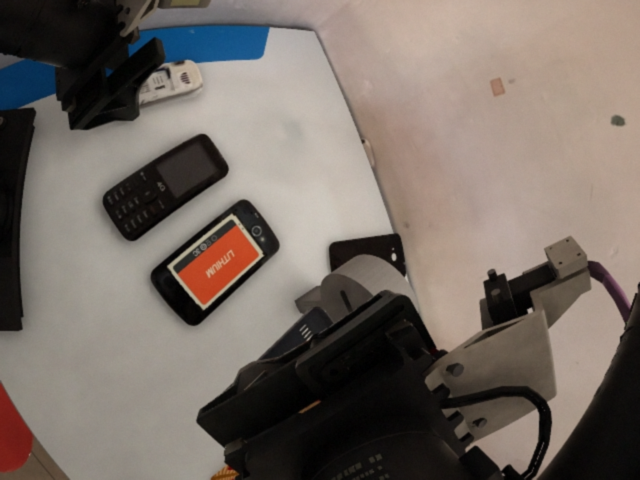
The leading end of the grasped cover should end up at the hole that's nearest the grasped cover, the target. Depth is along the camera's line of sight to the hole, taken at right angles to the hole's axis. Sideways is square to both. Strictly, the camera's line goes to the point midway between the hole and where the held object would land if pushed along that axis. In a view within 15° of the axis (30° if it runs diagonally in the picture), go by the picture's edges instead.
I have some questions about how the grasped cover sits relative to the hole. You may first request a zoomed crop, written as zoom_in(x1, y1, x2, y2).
zoom_in(280, 240, 400, 360)
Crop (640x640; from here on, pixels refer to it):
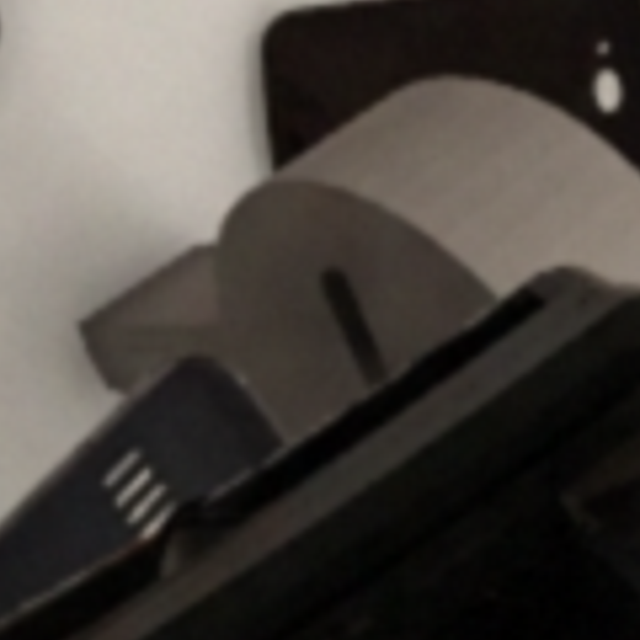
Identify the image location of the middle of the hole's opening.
x=392, y=413
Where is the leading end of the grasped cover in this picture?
x=289, y=456
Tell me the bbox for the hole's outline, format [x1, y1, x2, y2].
[321, 268, 464, 545]
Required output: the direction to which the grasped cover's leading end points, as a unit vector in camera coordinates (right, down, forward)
[0.59, -0.48, 0.65]
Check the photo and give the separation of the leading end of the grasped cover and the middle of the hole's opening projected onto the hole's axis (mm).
18.0 mm
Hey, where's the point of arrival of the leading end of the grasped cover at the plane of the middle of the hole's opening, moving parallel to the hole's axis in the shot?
x=369, y=393
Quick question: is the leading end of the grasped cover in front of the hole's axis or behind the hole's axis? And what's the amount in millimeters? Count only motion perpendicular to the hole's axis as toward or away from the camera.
Behind, 1.9 mm
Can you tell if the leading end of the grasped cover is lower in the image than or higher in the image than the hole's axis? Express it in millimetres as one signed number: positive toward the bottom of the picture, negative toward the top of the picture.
-4.9
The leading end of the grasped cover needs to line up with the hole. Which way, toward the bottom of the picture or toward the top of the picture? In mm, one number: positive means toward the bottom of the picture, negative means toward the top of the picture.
4.9
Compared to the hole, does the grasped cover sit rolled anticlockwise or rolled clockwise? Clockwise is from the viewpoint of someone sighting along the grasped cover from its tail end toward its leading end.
Anticlockwise
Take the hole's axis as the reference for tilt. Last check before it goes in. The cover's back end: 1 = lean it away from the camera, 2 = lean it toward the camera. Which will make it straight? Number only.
1
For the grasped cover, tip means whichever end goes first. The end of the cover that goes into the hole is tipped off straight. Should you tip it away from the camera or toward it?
toward
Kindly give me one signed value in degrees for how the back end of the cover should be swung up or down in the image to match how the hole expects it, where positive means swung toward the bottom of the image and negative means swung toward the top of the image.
-9°
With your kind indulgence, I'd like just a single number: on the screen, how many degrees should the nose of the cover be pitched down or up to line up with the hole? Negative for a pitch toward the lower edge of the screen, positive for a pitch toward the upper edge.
-9°
